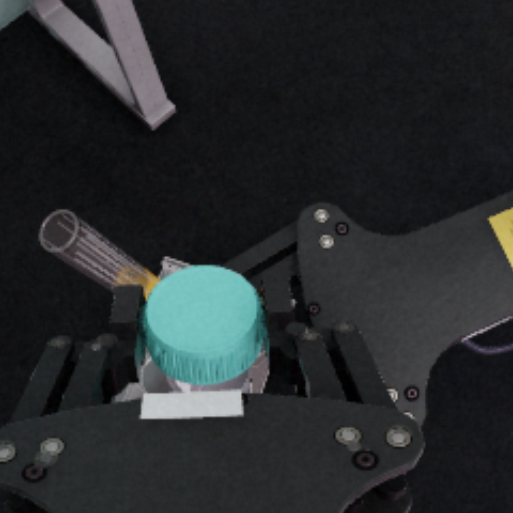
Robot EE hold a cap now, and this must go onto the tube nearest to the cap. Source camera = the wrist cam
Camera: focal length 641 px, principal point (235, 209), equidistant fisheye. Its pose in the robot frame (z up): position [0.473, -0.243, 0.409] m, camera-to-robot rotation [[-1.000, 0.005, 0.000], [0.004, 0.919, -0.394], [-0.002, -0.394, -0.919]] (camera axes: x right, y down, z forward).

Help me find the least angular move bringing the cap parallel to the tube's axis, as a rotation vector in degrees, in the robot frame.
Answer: [-24, -2, 0]

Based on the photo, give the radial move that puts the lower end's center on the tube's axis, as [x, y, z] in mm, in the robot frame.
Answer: [-0.3, 5.4, 0.0]

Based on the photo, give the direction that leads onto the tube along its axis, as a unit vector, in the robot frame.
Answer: [0.00, 0.00, -1.00]

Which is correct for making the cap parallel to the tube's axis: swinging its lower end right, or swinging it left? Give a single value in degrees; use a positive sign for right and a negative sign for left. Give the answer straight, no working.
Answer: -2

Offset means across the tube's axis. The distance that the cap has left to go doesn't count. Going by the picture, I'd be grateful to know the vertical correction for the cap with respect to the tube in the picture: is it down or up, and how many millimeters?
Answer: Down, 5.4 mm

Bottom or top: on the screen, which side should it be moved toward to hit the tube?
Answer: bottom

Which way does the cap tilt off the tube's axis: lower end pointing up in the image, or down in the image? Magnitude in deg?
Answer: down, 24°

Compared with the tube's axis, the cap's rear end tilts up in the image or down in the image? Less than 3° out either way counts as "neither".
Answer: up

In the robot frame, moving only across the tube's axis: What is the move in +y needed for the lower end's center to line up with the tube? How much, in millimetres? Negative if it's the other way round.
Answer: +5.4

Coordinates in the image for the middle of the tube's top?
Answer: (208, 364)

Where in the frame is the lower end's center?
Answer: (204, 335)

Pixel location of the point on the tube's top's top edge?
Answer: (209, 322)

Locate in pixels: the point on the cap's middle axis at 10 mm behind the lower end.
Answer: (202, 315)

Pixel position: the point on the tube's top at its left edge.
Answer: (164, 364)

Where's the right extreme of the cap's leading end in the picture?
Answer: (263, 334)

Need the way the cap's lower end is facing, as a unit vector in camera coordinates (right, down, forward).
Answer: [0.03, 0.73, 0.68]

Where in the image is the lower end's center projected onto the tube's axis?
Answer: (205, 353)

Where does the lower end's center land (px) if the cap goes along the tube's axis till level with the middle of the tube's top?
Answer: (207, 348)
